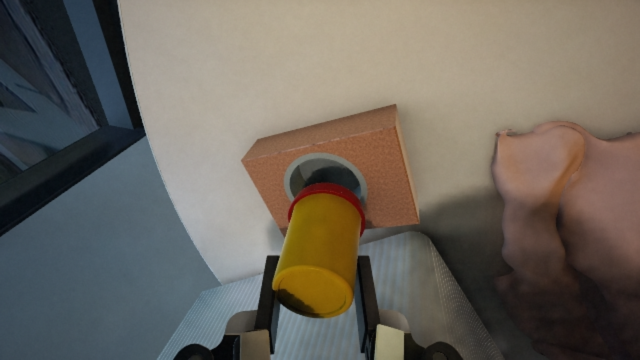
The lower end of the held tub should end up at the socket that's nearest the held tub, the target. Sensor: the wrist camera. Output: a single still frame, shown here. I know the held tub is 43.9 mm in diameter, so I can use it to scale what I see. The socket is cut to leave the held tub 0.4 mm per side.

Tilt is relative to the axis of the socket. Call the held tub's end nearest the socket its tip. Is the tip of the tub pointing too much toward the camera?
No
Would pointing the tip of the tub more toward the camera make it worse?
No
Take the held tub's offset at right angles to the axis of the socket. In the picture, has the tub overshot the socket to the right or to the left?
It has overshot to the right.
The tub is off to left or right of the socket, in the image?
Right
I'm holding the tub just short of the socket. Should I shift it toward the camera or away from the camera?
I should shift it toward the camera.
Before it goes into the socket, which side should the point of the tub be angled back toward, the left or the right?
It should be angled back toward the right.
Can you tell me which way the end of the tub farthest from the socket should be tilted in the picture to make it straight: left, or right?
Left
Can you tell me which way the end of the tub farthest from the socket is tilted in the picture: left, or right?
Right
